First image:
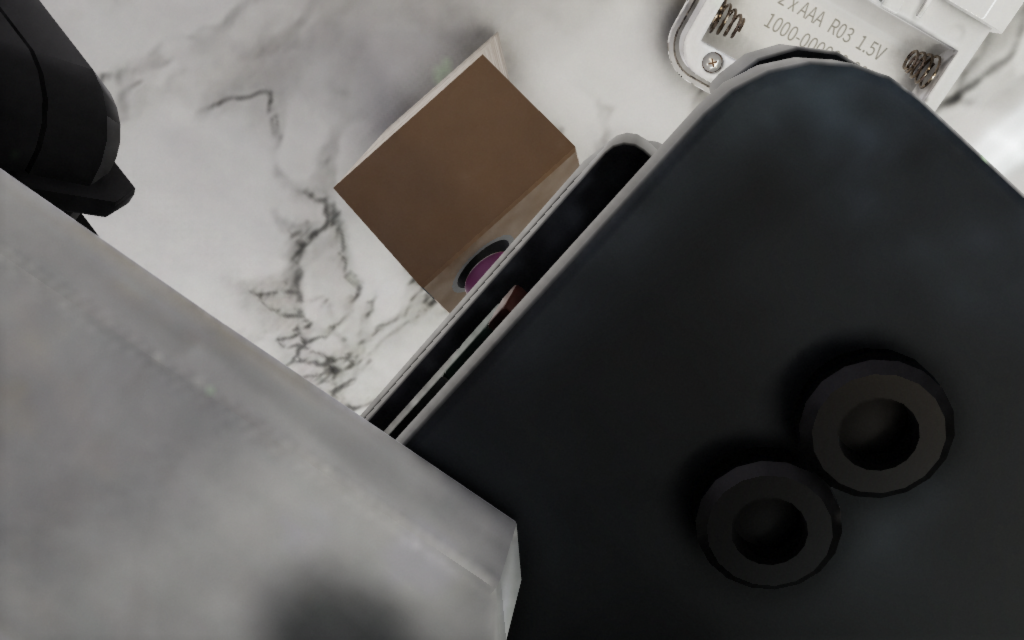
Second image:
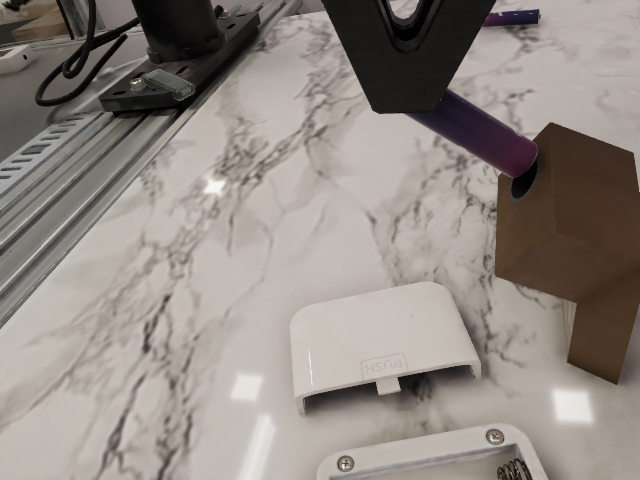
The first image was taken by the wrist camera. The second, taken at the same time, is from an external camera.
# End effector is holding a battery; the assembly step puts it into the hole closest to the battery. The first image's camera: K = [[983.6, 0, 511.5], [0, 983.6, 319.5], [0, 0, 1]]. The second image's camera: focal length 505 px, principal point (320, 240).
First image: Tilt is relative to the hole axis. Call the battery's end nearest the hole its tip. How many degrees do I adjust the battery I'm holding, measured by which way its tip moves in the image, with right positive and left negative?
-2°
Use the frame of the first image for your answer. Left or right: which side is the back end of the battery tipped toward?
Left
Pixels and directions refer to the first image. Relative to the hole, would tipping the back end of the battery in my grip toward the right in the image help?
Yes
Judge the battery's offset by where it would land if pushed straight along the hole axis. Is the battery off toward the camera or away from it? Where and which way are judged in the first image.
toward
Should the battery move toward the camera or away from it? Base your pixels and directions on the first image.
away
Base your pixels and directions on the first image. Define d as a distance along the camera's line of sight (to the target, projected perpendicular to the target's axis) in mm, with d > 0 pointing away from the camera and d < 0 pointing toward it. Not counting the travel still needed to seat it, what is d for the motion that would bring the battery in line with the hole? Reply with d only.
4.8
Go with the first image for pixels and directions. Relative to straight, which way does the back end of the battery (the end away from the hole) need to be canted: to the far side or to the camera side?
Far side
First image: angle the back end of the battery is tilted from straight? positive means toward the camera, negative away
+11°
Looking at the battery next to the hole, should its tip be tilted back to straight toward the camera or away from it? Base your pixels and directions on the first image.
Its tip should be tilted back toward the camera.
